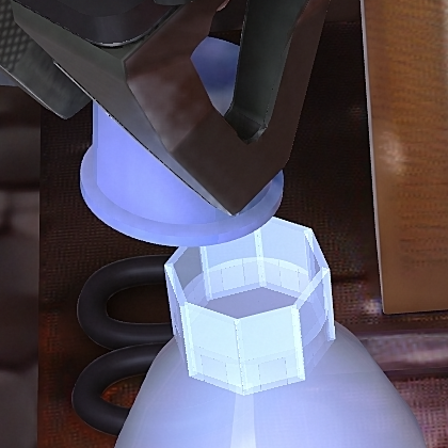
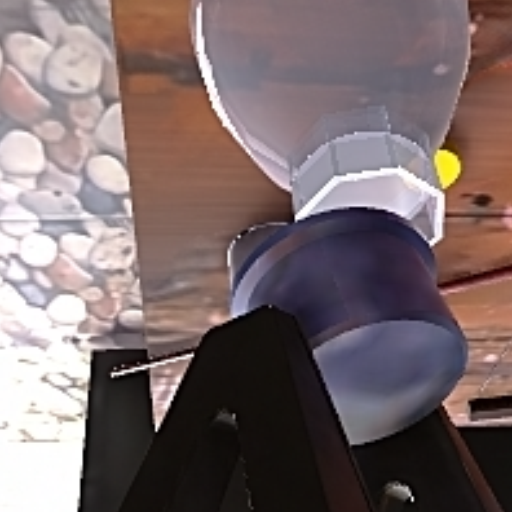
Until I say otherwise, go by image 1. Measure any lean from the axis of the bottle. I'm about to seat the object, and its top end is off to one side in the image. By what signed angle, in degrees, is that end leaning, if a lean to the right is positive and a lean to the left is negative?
9°

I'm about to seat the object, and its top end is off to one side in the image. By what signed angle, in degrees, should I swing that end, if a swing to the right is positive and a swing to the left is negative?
-9°

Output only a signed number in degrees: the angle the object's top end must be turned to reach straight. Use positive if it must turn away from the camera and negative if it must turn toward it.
-4

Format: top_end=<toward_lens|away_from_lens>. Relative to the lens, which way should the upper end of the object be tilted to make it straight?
top_end=toward_lens

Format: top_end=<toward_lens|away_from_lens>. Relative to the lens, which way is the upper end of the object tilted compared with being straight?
top_end=away_from_lens

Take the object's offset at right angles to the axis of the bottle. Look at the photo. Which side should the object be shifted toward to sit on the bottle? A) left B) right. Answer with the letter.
B

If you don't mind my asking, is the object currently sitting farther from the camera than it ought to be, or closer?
farther
